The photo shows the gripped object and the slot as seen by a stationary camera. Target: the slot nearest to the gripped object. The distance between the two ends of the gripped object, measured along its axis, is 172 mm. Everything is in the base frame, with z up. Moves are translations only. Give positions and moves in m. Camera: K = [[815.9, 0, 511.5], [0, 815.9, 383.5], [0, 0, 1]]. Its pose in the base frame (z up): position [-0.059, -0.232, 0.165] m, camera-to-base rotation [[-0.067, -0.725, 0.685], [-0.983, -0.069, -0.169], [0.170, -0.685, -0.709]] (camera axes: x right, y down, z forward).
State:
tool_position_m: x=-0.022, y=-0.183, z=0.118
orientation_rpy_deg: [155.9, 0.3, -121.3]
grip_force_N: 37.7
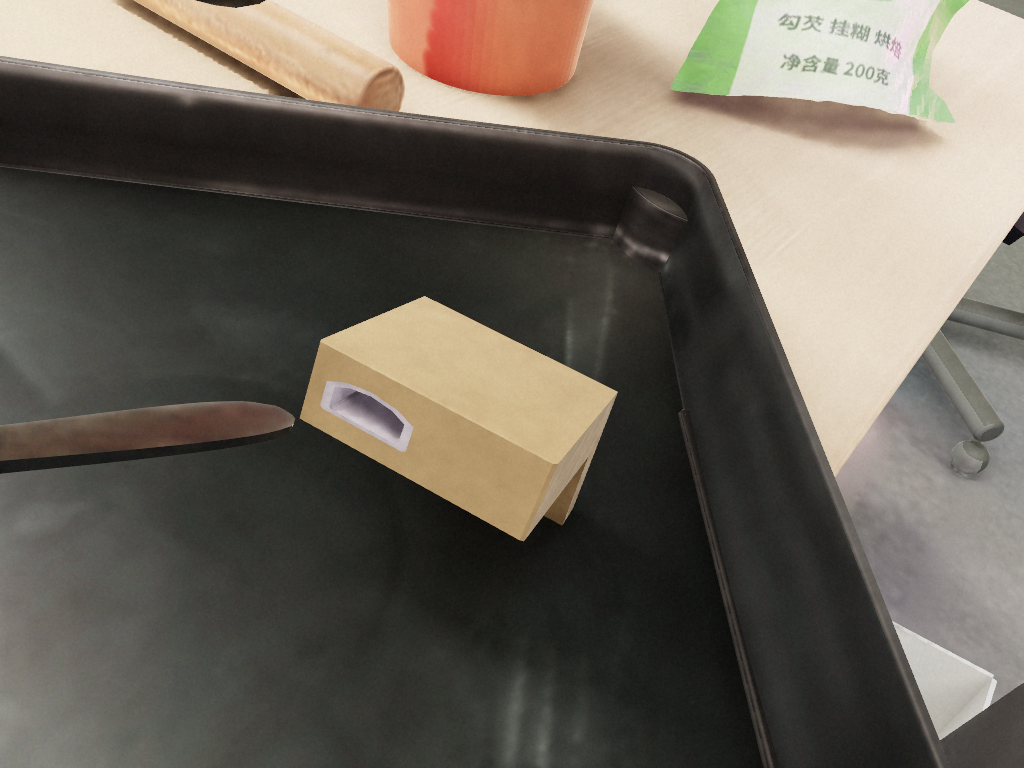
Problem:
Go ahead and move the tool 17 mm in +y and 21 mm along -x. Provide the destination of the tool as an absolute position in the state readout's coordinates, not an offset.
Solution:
x=-0.043, y=-0.166, z=0.118
